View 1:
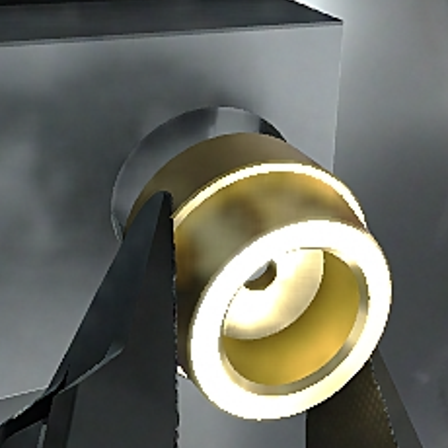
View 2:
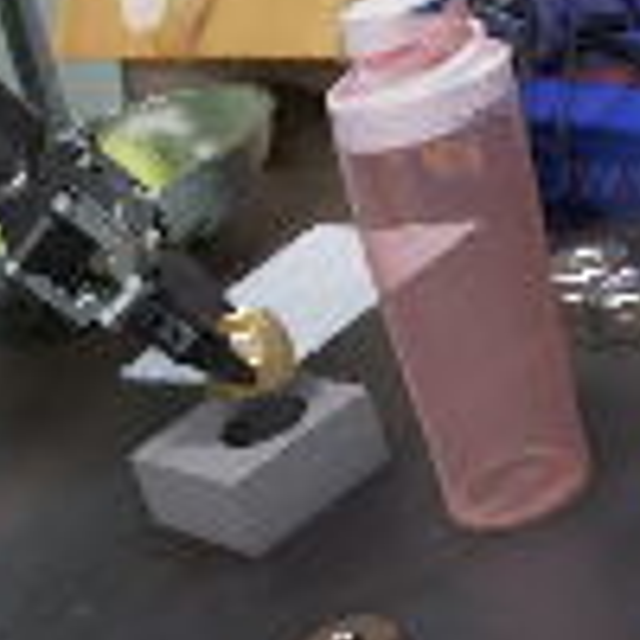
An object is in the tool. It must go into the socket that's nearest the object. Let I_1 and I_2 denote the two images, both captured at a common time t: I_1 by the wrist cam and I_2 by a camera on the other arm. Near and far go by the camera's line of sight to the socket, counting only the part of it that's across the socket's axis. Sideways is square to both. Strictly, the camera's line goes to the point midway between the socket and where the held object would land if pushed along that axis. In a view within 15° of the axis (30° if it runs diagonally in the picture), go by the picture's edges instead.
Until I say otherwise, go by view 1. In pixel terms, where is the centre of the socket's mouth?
(209, 197)
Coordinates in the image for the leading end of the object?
(230, 236)
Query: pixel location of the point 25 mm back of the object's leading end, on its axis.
(291, 315)
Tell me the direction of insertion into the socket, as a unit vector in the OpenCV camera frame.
[-0.34, -0.32, 0.89]
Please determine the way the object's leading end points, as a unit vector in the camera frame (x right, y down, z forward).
[-0.37, -0.25, 0.89]
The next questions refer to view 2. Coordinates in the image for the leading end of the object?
(252, 379)
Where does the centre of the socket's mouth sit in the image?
(263, 421)
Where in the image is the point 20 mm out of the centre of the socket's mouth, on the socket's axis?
(250, 381)
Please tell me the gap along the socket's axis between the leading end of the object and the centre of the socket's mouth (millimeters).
19.2 mm
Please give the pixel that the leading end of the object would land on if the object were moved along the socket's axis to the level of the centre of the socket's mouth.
(266, 417)
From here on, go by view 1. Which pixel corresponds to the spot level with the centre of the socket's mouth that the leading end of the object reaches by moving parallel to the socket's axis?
(201, 188)
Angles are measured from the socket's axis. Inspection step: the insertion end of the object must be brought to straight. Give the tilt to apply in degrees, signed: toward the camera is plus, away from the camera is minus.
3°
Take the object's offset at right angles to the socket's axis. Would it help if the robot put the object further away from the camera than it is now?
Yes
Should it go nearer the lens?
No
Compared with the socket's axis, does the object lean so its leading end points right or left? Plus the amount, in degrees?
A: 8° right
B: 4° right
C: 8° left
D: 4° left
D
